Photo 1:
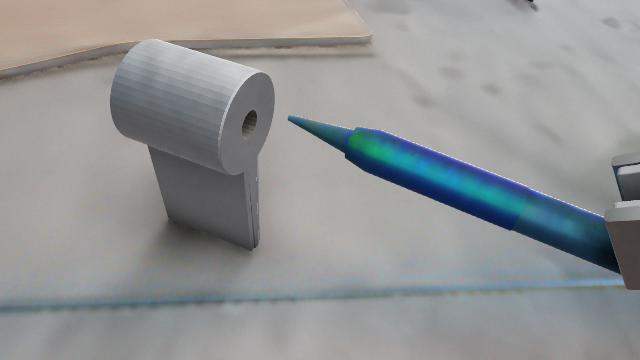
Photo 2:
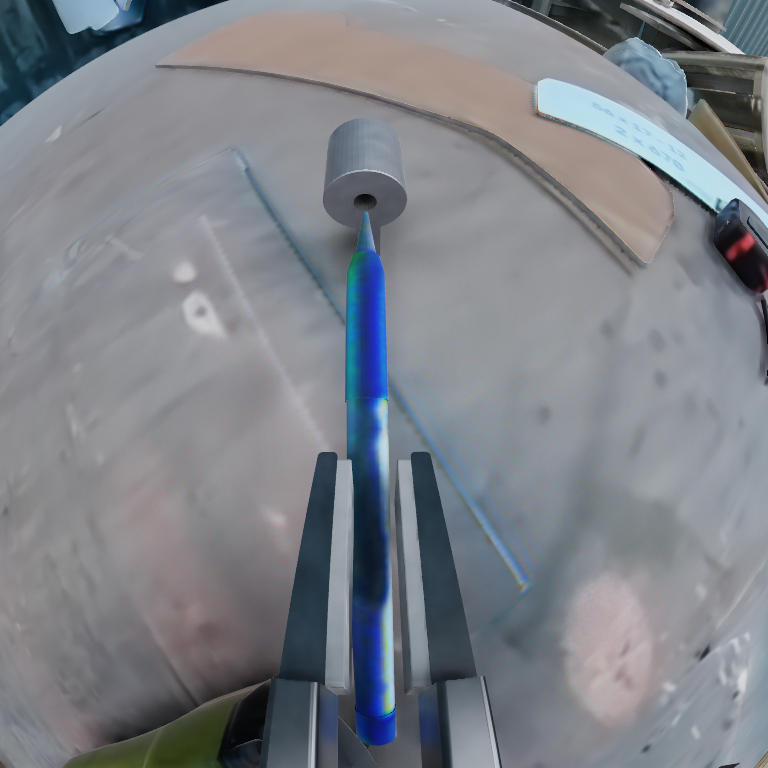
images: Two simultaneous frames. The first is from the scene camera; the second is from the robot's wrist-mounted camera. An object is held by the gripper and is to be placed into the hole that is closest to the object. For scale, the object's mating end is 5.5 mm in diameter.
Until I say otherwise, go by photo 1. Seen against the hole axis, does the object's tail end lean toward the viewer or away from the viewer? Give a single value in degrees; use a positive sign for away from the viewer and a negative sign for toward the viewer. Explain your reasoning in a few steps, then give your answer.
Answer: If it were straight, the object would be seen about 69° from end-on
It's seen about 71° from end-on
Its tail end leans 71 - 69 = 2° away from the viewer, so its leading end points toward the viewer
Answer: 2
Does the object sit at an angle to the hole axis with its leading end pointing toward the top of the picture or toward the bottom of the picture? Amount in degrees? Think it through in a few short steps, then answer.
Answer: Leading end at [288, 117]
50 mm back along its center line: [468, 188]
If it were straight, that would be at [473, 176]
The difference has a component of 12.4 px toward the bottom of the picture
At about 4.12 px/mm, that's 12.4 / 4.12 = 3.0 mm
Its tail end leans asin(3.0 / 50) = 3° that way, so its leading end points toward the top of the picture
Answer: Up, 3°
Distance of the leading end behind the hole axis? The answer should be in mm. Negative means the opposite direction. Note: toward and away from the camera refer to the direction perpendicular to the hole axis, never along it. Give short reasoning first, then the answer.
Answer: Photo 1: leading end at [288, 117], hole at [249, 124]
Photo 2: leading end at [365, 213], hole at [365, 202]
Let g be the gap along the axis, d the offset away from photo 1's camera, and s the offset downward in photo 1
s ≈ -5.2 mm
In photo 1 it looks 9.3 mm out along the axis: 0.91 g + 0.42 d + 0.01 s = 9.3
In photo 2 it looks 0.1 mm across the axis (right is positive): 0.78 d - 0.62 s = 0.1
Solving: g = 12.1 mm, d = -4.0 mm
Answer: -4.0
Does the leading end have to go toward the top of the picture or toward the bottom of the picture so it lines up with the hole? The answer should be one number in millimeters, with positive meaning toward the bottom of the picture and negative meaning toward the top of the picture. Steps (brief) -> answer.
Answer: Leading end at [288, 117], hole at [249, 124]
Gap along the axis ≈ 12.2 mm
Pushed straight in, it lands at [249, 104]
Its miss has a component of 18.8 px toward the top of the picture
Scale that way ≈ 3.62 px/mm
Offset = 18.8 / 3.62 = 5.2 mm
Answer: 5.2
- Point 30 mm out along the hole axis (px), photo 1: [347, 157]
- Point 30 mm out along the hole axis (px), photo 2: [366, 267]
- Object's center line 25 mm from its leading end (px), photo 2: [365, 276]
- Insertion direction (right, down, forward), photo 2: [-0.04, -0.95, 0.31]
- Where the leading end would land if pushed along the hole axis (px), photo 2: [365, 189]
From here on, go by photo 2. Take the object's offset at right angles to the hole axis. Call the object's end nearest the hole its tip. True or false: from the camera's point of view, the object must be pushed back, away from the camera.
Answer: True
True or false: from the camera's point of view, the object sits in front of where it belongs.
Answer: True
